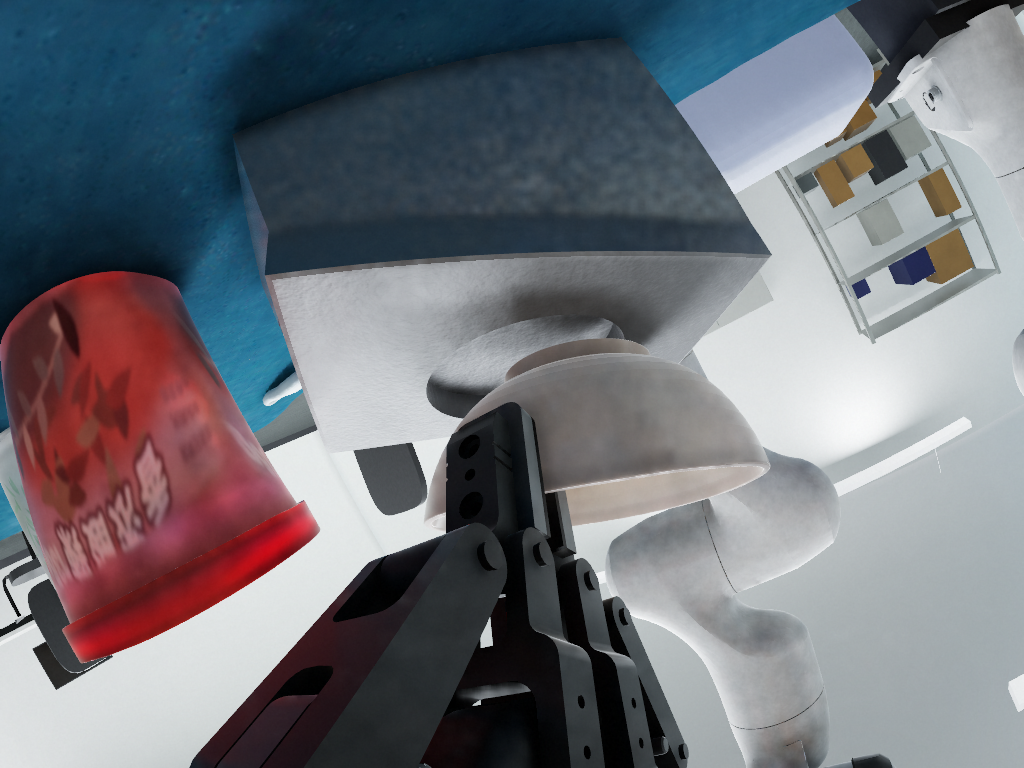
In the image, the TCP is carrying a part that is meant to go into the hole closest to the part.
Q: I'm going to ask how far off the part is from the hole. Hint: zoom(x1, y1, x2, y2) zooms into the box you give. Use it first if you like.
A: zoom(300, 120, 840, 660)
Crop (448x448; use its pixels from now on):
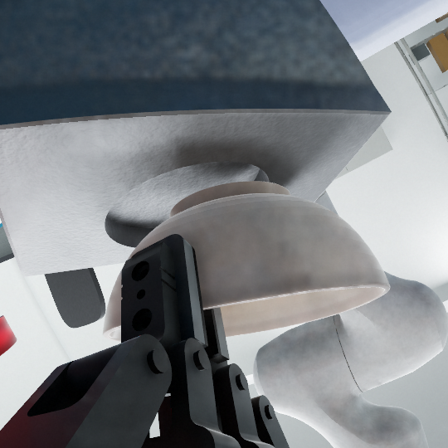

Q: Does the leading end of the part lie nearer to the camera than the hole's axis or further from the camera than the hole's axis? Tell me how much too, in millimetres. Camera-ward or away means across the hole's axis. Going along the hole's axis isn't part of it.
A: nearer, 3 mm

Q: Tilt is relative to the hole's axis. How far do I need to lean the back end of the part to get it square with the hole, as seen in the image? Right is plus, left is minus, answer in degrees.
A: 9°

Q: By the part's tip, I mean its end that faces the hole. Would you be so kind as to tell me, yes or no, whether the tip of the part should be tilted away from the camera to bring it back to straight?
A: Yes

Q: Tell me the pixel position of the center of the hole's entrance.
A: [188, 211]

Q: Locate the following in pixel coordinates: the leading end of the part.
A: [230, 208]

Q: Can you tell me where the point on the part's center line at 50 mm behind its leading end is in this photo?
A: [247, 316]

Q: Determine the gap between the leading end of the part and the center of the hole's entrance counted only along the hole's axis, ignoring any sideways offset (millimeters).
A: 7 mm

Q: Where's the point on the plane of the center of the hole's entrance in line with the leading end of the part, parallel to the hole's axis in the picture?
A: [225, 195]

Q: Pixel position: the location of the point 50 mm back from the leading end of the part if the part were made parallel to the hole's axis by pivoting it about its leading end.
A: [265, 312]

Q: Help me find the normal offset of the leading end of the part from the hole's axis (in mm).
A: 19 mm
